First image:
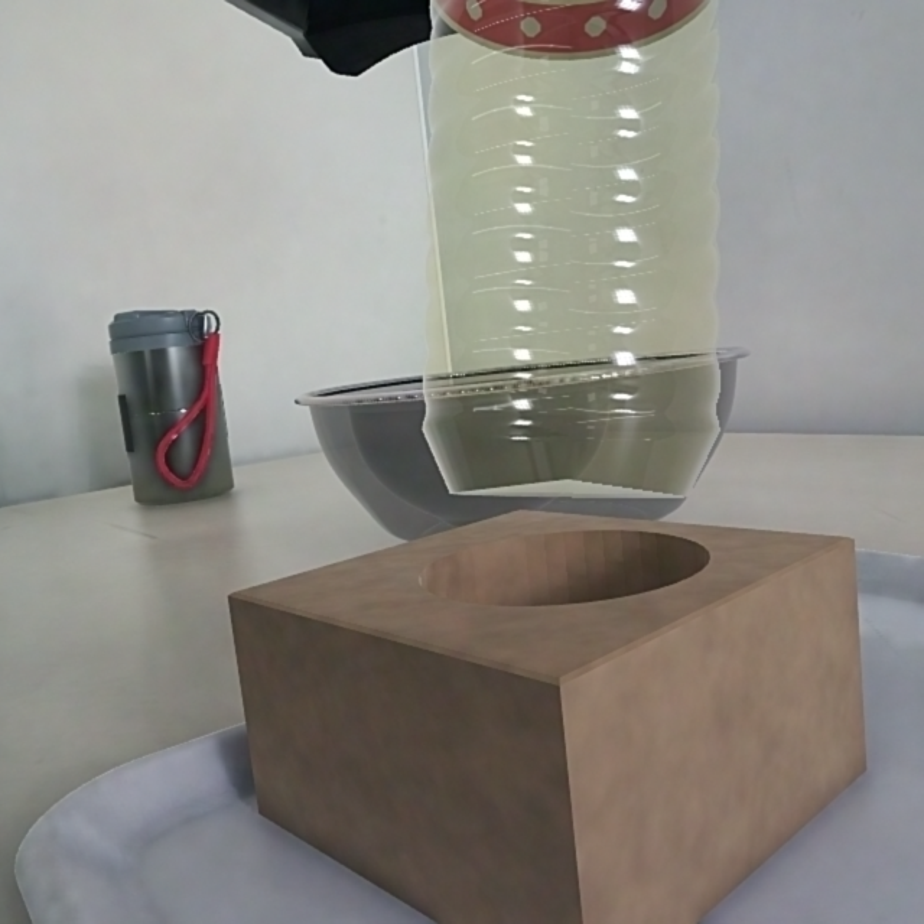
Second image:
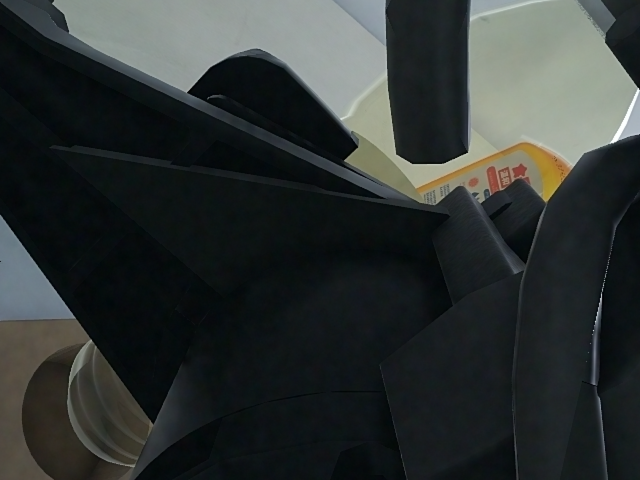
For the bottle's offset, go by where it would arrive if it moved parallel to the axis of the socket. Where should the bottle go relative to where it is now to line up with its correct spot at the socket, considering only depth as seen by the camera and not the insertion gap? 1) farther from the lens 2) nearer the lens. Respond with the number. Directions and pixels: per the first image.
1
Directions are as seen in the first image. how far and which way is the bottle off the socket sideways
2 mm right
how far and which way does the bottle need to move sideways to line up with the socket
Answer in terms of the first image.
2 mm left
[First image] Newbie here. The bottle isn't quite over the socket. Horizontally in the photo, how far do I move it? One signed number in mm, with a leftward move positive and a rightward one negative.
+2 mm
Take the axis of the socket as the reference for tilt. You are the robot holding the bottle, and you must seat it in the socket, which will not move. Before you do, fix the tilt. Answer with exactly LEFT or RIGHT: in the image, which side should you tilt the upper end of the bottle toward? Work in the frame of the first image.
LEFT
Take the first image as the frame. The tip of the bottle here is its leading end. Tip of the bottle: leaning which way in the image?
Left
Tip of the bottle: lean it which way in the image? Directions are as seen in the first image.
Right
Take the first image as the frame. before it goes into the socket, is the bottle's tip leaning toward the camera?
yes
